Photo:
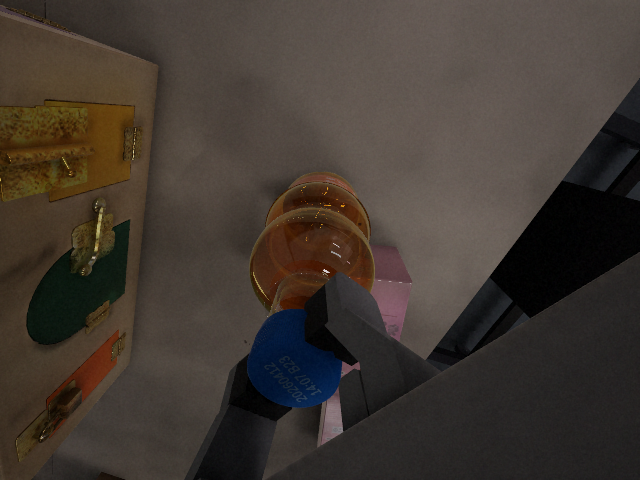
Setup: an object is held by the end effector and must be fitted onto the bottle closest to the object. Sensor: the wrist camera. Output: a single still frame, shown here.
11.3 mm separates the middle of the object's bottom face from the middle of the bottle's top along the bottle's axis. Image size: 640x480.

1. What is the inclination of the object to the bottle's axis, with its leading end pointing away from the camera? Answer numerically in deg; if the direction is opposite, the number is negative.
-1

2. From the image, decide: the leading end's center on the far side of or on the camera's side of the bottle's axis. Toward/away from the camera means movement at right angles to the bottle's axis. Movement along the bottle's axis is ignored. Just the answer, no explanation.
Far side

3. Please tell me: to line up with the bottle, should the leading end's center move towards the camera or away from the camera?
Towards

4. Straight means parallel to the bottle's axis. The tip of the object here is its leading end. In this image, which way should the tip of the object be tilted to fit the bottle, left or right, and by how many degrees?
Left, 3 degrees

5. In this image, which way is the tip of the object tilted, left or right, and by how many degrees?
Right, 3 degrees

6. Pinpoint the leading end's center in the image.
(300, 341)

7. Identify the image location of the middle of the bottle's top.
(305, 315)

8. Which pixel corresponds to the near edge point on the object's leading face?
(305, 308)

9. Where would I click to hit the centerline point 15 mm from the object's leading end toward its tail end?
(291, 380)

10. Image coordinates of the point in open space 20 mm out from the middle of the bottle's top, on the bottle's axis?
(298, 358)

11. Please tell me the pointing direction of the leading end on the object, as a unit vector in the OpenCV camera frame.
[0.11, -0.39, 0.91]

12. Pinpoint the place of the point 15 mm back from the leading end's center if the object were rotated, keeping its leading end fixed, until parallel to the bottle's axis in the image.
(294, 380)
